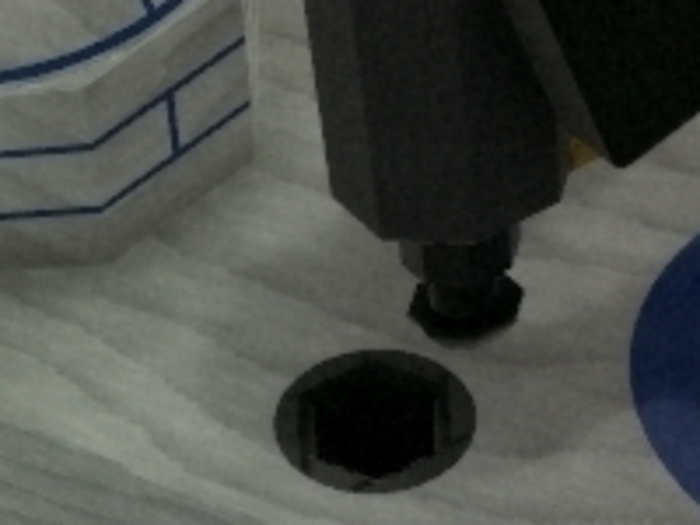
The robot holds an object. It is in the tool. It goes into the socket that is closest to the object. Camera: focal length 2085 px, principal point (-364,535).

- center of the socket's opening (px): (373,420)
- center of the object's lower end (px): (467,327)
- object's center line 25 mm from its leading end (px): (439,27)
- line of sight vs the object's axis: 47°
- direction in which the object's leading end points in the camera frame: [0.33, 0.67, 0.67]
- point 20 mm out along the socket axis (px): (368,221)
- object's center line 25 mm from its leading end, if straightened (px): (474,41)
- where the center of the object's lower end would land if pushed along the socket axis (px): (465,412)

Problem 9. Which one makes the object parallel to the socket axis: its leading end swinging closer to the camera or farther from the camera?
farther

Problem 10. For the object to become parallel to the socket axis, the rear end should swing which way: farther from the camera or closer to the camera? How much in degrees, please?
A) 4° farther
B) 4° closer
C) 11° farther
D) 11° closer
B

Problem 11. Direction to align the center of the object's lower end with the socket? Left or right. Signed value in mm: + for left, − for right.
6
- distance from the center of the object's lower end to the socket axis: 6 mm
